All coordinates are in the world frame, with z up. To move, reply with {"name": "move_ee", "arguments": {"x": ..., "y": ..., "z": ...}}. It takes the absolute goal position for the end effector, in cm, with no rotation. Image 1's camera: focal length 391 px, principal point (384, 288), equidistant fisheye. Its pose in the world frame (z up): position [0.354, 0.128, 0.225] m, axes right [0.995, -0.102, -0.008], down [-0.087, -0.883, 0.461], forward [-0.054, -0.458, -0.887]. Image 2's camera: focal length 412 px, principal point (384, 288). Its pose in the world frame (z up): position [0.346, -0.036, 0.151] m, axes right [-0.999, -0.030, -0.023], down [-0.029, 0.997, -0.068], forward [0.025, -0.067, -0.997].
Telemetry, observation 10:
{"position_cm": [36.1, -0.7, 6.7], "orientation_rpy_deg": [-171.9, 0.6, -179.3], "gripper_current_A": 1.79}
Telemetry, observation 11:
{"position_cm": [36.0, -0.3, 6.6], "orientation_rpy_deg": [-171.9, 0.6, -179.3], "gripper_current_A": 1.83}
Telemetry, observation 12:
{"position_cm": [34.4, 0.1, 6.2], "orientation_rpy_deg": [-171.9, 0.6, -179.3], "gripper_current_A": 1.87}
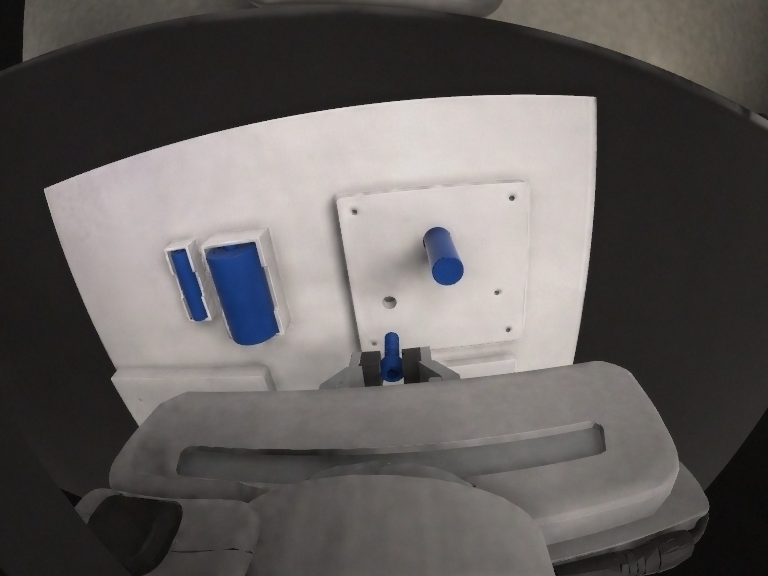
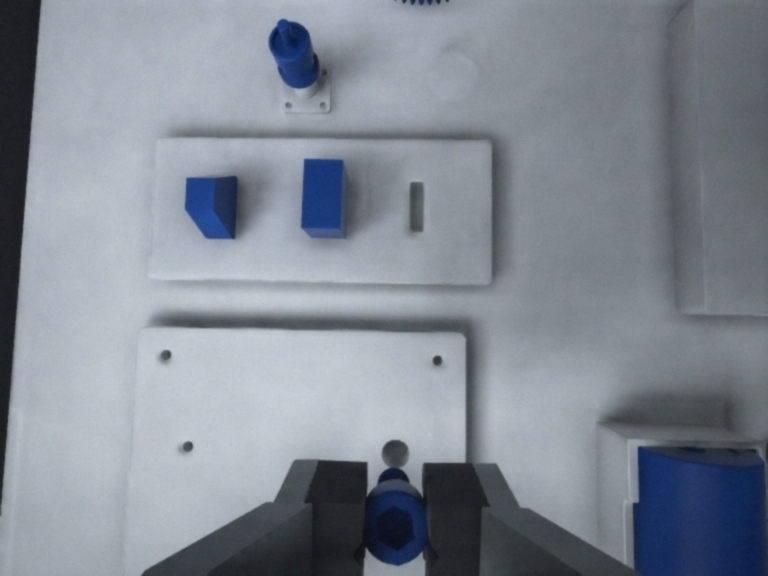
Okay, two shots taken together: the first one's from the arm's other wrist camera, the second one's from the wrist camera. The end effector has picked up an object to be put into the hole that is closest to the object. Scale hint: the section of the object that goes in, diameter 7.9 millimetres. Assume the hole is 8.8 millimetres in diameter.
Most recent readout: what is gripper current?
1.87 A

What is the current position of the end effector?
[34.4, 0.1, 6.2]

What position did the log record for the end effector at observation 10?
[36.1, -0.7, 6.7]

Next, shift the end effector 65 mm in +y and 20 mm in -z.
{"name": "move_ee", "arguments": {"x": 34.4, "y": 6.6, "z": 4.2}}

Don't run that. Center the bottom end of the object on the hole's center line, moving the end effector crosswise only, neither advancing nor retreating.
{"name": "move_ee", "arguments": {"x": 34.3, "y": 0.4, "z": 6.2}}
